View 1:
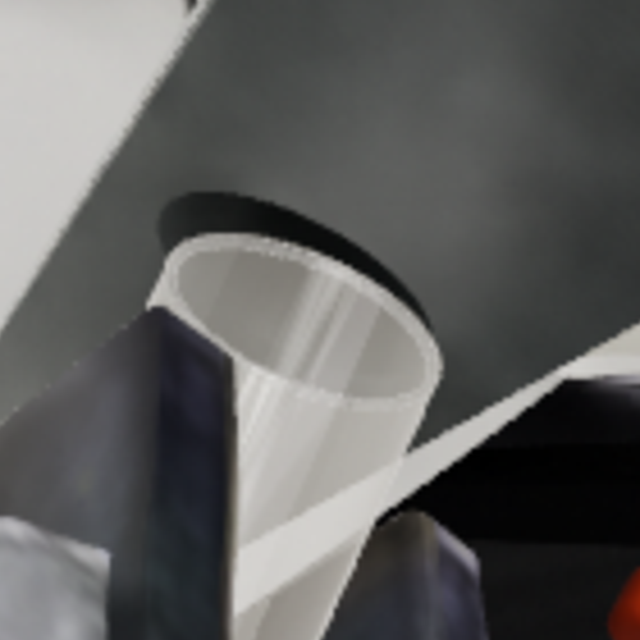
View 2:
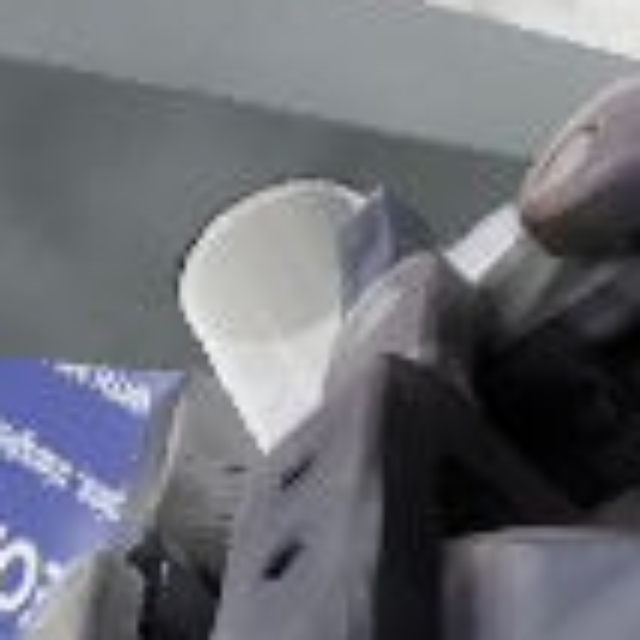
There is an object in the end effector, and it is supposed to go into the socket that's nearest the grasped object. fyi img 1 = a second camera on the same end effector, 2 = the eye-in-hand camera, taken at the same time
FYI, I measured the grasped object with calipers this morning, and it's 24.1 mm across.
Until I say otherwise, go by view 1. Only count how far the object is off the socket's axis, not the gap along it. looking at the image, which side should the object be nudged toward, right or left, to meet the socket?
left

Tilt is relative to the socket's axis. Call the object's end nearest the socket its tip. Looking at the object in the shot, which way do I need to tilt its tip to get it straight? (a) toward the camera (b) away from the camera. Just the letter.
a

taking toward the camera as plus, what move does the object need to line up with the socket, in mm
-1.4 mm

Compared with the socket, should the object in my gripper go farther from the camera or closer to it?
It should go farther from the camera.

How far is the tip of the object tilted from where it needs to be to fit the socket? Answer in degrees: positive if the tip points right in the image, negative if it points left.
-3°

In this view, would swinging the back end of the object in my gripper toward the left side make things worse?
No

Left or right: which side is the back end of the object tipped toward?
Right
